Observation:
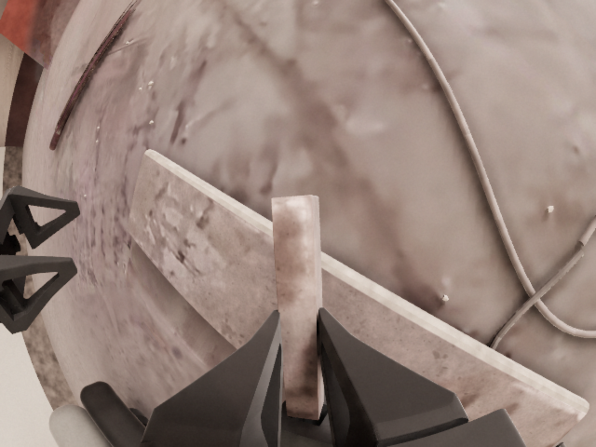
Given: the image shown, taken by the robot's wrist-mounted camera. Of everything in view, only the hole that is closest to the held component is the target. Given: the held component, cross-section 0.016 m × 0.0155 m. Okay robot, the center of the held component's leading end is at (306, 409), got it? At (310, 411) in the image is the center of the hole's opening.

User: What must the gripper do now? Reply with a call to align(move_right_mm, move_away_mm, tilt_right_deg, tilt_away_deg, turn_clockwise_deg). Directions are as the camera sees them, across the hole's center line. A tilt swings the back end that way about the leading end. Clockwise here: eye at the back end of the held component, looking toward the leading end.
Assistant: align(2.1, -0.2, 1, 0, 12)
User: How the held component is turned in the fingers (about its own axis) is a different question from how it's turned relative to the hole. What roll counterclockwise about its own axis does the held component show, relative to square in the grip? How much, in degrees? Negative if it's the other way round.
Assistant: -15
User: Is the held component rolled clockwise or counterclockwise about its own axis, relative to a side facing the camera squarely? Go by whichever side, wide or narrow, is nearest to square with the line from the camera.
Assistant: clockwise
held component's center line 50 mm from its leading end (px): (302, 327)
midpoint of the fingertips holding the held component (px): (299, 319)
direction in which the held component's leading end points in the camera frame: [0.05, 1.00, 0.06]
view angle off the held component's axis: 46°
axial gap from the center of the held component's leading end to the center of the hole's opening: 2 mm
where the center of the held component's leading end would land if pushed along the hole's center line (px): (306, 411)
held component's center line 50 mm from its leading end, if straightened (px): (304, 327)
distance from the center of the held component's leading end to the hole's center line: 2 mm
